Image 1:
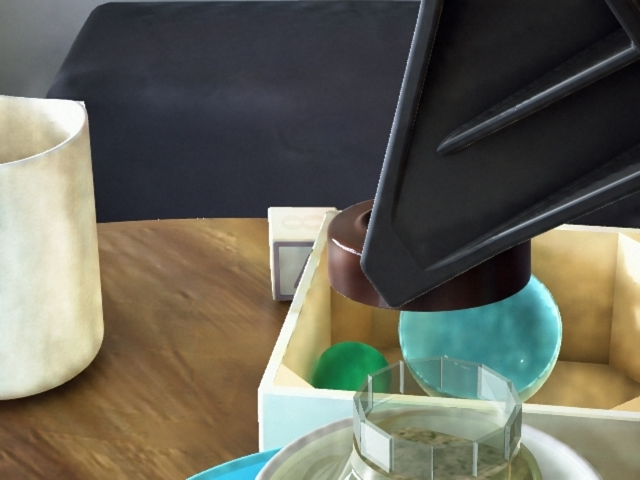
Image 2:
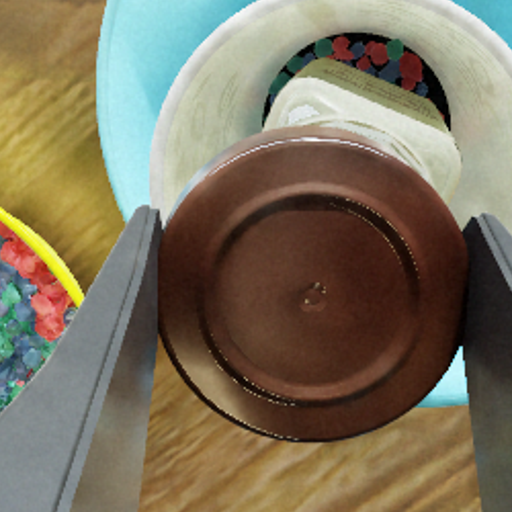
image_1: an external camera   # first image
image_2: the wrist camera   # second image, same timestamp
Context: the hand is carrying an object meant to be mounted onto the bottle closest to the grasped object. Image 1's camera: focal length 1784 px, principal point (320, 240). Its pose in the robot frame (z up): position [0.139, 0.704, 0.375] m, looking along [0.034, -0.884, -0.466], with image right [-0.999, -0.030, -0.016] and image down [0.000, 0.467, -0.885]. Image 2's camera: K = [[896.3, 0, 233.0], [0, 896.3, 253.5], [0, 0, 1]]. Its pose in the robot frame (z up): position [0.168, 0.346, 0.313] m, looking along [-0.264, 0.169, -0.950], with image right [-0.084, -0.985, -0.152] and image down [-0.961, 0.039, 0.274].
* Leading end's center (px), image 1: (429, 274)
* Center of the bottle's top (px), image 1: (437, 400)
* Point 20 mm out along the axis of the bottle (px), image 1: (438, 325)
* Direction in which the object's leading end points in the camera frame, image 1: [0.03, 0.94, 0.34]
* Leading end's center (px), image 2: (306, 274)
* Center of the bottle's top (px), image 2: (334, 231)
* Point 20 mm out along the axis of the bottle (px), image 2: (328, 261)
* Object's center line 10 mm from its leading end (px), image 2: (310, 294)
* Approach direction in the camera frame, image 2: [0.15, -0.27, 0.95]
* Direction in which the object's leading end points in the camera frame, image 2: [0.01, -0.25, 0.97]
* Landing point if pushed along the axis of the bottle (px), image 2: (319, 219)
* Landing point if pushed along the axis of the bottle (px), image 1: (427, 406)
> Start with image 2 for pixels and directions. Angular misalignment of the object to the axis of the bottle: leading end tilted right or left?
Left
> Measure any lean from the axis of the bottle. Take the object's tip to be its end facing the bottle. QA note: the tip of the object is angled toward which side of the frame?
Left
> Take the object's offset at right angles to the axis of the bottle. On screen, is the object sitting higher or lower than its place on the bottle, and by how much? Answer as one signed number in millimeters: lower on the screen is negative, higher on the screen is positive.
+2.2 mm
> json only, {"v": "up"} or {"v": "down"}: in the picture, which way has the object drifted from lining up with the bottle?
{"v": "up"}
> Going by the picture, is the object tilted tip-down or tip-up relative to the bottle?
tip-down
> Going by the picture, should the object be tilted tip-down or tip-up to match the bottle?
tip-up
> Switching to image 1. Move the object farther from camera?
Yes
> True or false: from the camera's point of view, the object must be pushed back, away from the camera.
True
